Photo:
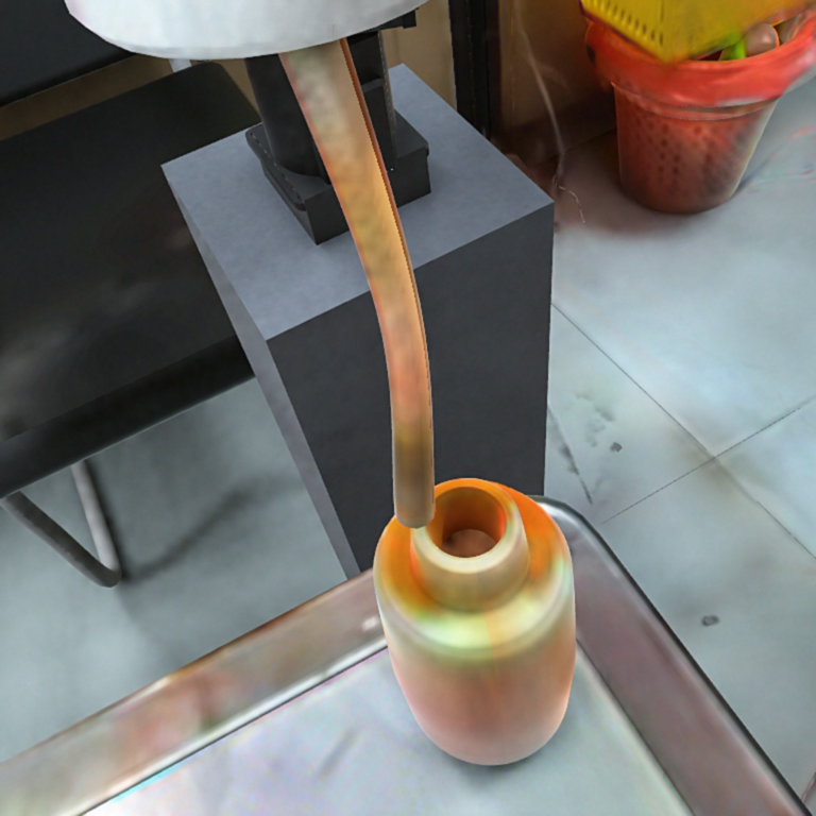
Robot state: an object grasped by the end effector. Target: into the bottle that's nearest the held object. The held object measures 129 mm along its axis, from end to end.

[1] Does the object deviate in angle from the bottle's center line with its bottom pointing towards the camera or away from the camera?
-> Towards

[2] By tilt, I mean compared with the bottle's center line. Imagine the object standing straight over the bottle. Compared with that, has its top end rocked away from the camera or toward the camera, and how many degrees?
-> Away from the camera, 5 degrees.

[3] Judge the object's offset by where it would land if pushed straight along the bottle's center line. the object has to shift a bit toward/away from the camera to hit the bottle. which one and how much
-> away, 3.7 mm

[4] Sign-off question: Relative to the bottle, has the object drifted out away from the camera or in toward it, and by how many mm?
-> In toward the camera, 3.7 mm

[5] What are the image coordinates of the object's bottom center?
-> (415, 514)

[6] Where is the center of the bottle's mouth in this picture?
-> (465, 522)

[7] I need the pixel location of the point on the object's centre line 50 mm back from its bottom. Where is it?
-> (368, 294)

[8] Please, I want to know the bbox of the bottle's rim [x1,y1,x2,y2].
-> [426, 488, 504, 557]

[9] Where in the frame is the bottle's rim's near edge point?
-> (472, 557)

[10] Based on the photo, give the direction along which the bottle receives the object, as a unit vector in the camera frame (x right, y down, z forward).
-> [0.12, 0.58, 0.81]

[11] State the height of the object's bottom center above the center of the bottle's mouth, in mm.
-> 13.3 mm

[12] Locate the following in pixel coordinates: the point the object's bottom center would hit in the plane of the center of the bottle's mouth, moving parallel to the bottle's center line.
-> (423, 548)

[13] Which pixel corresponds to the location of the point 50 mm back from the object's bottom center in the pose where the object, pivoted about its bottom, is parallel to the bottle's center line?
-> (368, 317)
